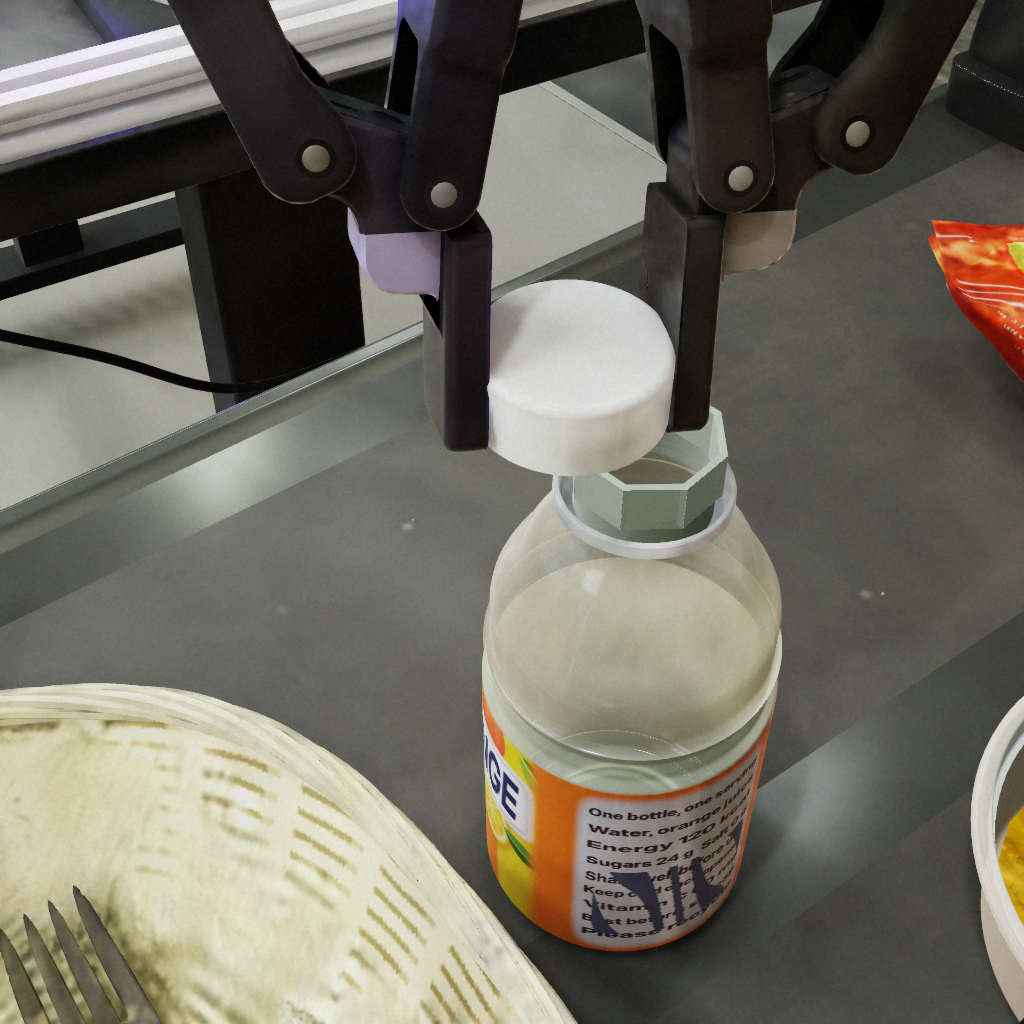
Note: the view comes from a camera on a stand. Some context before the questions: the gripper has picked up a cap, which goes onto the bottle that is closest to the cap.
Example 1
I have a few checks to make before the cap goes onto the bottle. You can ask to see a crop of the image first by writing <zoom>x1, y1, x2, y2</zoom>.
<zoom>350, 180, 880, 710</zoom>
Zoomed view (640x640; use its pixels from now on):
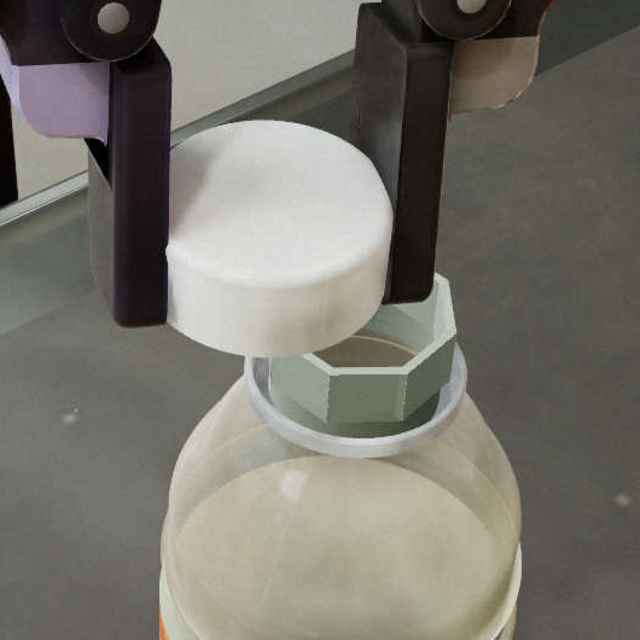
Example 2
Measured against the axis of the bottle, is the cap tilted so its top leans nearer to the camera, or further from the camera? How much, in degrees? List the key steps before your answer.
Bottom at (264, 271)
10 mm back along its center line: (267, 217)
If it were straight, that would be at (266, 218)
The difference has a component of 0.2 px further from the camera
At about 4.95 px/mm, that's 0.2 / 4.95 = 0.0 mm
Its top leans asin(0.0 / 10) = 0° that way
Answer: 0°
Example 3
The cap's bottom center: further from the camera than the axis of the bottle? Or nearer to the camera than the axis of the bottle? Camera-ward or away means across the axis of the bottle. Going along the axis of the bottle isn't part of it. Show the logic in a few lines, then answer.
Bottom at (264, 271), bottle at (362, 306)
Gap along the axis ≈ 12.4 mm
Pushed straight on, it lands at (260, 334)
Its miss has a component of 35.0 px nearer to the camera
Scale that way ≈ 4.85 px/mm
Offset = 35.0 / 4.85 = 7.2 mm
Answer: Nearer
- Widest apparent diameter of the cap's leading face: 244 px
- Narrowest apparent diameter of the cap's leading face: 168 px
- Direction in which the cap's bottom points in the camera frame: [-0.02, 0.68, 0.74]
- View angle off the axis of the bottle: 46°
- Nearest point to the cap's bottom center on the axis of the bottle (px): (369, 244)
